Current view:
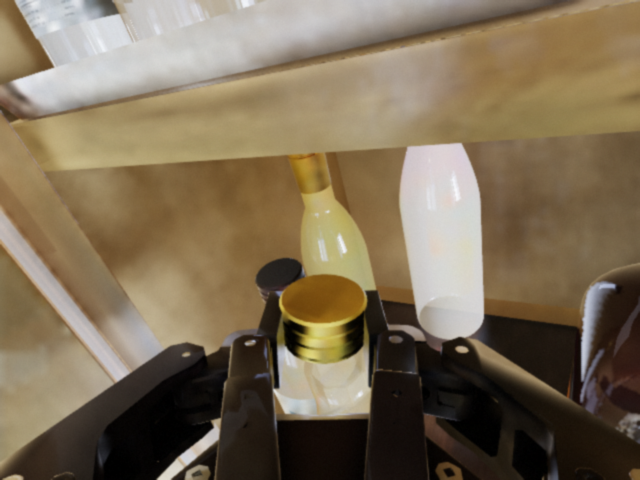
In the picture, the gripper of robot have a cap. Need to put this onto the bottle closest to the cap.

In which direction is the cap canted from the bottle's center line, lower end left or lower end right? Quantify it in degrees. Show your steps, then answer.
Lower end at (324, 333)
10 mm back along its center line: (323, 313)
If it were straight, that would be at (318, 316)
The difference has a component of 5.6 px right
At about 2.51 px/mm, that's 5.6 / 2.51 = 2.2 mm
Its top leans asin(2.2 / 10) = 13° that way, so its lower end points left
So: left, 13 deg
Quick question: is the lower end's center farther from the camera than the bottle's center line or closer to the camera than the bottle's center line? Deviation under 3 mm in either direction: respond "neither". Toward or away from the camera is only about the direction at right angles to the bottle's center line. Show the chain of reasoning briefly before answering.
Lower end at (324, 333), bottle at (336, 361)
Gap along the axis ≈ 29.7 mm
Pushed straight on, it lands at (340, 378)
Its miss has a component of 16.8 px closer to the camera
Scale that way ≈ 1.74 px/mm
Offset = 16.8 / 1.74 = 9.7 mm
So: closer
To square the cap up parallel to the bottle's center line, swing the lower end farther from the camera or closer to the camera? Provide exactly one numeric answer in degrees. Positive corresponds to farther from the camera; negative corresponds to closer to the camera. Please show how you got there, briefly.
Lower end at (324, 333)
10 mm back along its center line: (323, 313)
If it were straight, that would be at (318, 316)
The difference has a component of 0.7 px farther from the camera
At about 1.7 px/mm, that's 0.7 / 1.7 = 0.4 mm
Its top leans asin(0.4 / 10) = 2° that way, so its lower end points closer to the camera
So: 2
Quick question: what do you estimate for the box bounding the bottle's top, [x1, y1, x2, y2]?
[304, 335, 370, 392]
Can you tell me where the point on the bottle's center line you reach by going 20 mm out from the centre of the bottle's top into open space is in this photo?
(326, 332)
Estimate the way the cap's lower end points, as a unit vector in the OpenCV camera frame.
[0.04, 0.89, 0.46]
